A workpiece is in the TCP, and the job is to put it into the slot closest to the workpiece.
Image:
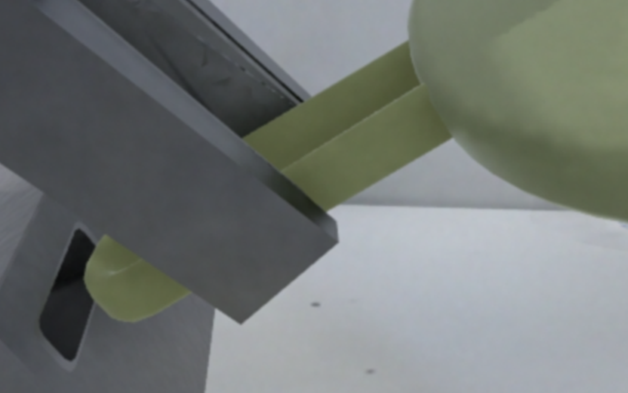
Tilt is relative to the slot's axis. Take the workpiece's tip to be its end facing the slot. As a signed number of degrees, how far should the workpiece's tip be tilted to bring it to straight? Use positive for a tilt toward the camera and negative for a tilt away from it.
+2°
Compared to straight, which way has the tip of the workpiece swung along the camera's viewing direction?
Away from the camera
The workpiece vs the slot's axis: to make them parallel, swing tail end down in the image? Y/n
Yes
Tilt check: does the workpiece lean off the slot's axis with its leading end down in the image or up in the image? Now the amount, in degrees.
Down, 5°
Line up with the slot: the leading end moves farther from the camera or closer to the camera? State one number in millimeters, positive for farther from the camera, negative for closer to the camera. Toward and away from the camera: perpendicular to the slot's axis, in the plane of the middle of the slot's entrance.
-0.2
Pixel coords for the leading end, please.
[98, 280]
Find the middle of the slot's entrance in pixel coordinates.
[75, 290]
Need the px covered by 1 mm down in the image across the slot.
7.0
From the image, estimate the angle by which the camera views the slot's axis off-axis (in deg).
59°
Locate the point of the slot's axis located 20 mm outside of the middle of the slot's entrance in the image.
[192, 235]
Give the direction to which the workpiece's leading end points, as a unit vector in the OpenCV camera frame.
[-0.82, 0.47, 0.34]
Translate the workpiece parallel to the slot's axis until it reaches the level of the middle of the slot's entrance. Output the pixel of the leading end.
[76, 291]
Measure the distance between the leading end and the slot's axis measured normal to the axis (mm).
0.3 mm
